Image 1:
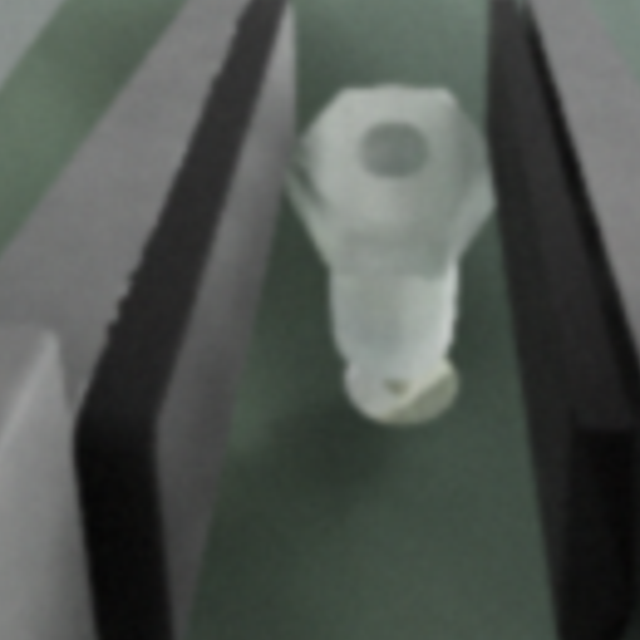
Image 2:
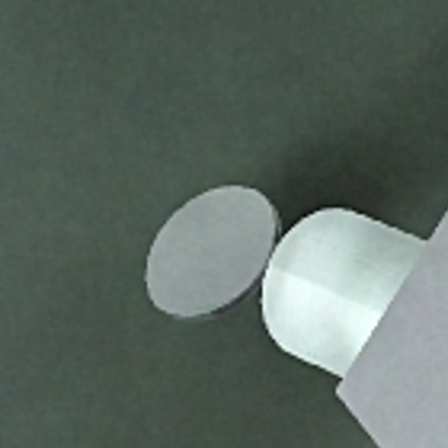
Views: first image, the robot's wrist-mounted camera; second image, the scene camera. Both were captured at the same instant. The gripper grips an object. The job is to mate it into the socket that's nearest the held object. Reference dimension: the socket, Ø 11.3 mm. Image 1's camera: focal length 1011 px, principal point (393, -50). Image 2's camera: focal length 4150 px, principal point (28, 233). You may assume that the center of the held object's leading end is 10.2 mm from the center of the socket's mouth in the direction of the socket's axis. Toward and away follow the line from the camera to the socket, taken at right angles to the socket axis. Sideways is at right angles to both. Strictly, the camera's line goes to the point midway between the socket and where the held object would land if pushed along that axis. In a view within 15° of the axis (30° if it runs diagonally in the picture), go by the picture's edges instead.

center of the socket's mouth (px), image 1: (402, 377)
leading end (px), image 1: (393, 328)
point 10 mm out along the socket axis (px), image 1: (402, 300)
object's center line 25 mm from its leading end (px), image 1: (392, 149)
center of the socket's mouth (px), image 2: (213, 254)
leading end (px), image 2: (317, 280)
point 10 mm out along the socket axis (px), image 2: (282, 321)
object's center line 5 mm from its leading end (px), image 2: (361, 299)
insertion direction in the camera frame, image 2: [-0.46, -0.47, 0.75]
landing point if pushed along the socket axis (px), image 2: (246, 213)
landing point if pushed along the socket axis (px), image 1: (393, 408)
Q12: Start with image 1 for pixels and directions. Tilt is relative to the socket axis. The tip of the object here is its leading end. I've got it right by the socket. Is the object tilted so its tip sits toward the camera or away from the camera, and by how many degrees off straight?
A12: Tip away from the camera, 14°
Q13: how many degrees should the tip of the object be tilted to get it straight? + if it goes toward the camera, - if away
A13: +14°
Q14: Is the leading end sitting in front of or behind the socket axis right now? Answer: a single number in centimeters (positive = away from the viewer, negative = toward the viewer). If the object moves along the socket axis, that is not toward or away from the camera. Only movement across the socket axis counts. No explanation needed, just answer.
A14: -0.37
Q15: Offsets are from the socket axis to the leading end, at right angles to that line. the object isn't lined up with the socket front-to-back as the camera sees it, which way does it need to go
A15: back, away from the camera
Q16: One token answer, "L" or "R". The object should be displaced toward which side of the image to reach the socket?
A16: R
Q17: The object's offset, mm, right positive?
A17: -0.9 mm
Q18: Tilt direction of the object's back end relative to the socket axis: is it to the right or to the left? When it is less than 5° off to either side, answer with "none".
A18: none
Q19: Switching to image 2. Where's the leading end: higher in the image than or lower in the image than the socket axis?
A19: higher
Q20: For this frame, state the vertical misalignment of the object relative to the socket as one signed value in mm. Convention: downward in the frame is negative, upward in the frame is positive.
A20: +3.8 mm
